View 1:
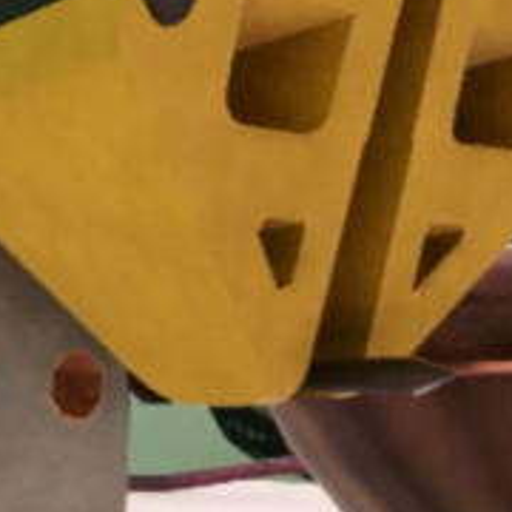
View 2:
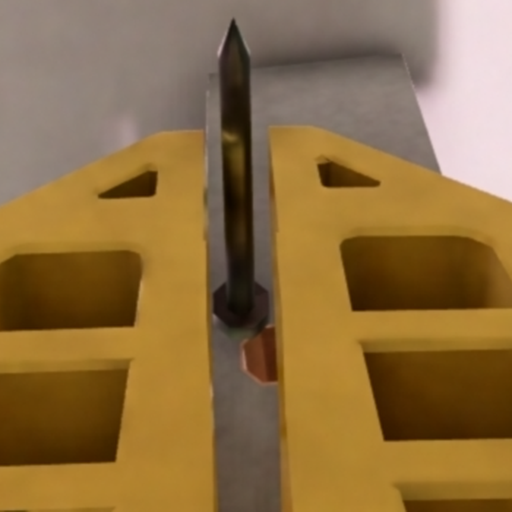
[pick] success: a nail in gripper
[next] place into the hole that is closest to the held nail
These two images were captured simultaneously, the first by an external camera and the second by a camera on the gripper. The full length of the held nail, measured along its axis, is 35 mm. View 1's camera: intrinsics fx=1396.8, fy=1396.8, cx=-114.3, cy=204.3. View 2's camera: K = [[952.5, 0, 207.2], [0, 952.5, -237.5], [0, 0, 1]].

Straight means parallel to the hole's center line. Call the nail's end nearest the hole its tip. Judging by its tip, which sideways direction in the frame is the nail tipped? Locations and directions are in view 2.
Left
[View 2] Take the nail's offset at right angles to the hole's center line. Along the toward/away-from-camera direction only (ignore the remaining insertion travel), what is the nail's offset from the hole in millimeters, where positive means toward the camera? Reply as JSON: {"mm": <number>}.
{"mm": 1.5}
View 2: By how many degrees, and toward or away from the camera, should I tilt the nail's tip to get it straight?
5 degrees, toward the camera.
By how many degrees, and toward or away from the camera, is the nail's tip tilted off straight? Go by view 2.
5 degrees, away from the camera.
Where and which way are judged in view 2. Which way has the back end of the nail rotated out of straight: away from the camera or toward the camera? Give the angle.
Toward the camera, 5°
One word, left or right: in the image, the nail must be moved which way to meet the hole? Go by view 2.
right
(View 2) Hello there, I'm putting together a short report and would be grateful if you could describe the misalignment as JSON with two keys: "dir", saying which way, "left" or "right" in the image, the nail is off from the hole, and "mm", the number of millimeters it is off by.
{"dir": "left", "mm": 2.7}
